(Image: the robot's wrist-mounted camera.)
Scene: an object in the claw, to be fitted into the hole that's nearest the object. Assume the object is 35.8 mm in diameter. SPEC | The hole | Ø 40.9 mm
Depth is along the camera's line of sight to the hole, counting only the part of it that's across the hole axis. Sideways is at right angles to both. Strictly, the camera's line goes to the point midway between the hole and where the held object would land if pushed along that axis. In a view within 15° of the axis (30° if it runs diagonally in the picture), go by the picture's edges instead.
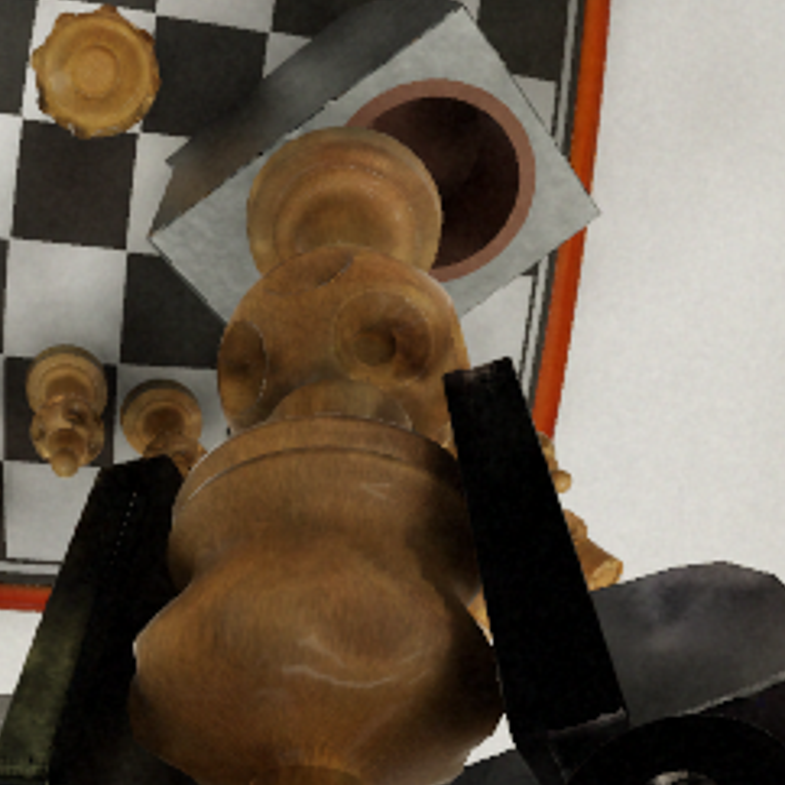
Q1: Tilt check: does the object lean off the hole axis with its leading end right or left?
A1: Right
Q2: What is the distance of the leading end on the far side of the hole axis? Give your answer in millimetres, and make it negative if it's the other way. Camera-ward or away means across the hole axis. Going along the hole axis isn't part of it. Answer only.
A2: -12.3
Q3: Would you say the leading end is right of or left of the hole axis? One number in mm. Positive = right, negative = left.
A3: -18.9
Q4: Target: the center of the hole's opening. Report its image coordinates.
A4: [432, 186]
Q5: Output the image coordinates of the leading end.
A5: [343, 216]
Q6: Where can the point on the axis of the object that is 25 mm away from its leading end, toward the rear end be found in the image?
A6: [344, 277]
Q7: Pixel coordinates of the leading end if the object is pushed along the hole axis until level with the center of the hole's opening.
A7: [332, 171]
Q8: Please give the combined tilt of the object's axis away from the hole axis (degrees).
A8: 5
